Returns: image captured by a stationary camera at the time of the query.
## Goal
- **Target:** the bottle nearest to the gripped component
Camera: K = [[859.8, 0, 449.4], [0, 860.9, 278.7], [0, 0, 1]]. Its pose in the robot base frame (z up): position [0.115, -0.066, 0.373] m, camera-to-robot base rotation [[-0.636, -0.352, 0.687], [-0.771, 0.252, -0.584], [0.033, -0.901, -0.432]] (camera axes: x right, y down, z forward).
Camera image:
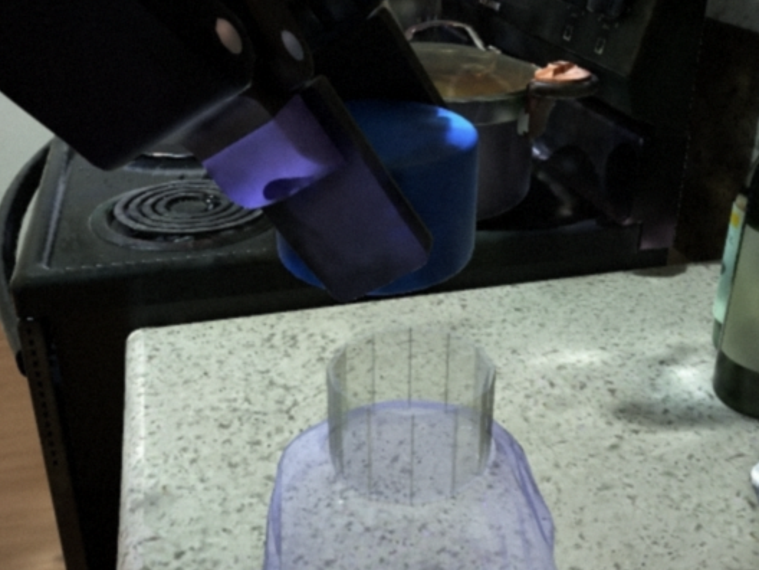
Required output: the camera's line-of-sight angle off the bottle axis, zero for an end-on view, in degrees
58.5
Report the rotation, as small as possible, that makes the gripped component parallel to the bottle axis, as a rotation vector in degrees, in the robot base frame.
[3, 3, 0]
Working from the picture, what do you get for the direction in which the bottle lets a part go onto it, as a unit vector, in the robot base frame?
[0.00, 0.00, -1.00]
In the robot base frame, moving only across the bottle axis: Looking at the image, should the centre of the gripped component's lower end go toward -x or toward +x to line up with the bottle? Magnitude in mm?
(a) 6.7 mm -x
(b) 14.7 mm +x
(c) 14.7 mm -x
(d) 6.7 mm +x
c
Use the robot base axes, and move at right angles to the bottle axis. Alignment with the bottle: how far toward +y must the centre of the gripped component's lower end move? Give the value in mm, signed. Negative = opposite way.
1.3
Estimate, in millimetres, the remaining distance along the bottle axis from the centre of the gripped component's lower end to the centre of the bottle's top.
22.1 mm
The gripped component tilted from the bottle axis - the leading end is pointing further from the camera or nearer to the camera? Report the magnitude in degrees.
4.2° further
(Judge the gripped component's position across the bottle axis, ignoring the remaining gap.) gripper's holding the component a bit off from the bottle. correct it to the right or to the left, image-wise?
to the right
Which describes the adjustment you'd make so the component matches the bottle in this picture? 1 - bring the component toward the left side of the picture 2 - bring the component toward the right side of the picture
2
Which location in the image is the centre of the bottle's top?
[411, 367]
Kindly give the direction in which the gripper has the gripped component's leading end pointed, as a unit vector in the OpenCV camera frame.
[-0.03, 0.87, 0.50]
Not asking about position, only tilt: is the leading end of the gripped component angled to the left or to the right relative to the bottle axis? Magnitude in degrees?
0.4° right
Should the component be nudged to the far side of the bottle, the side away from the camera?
No
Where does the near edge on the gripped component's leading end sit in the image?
[374, 298]
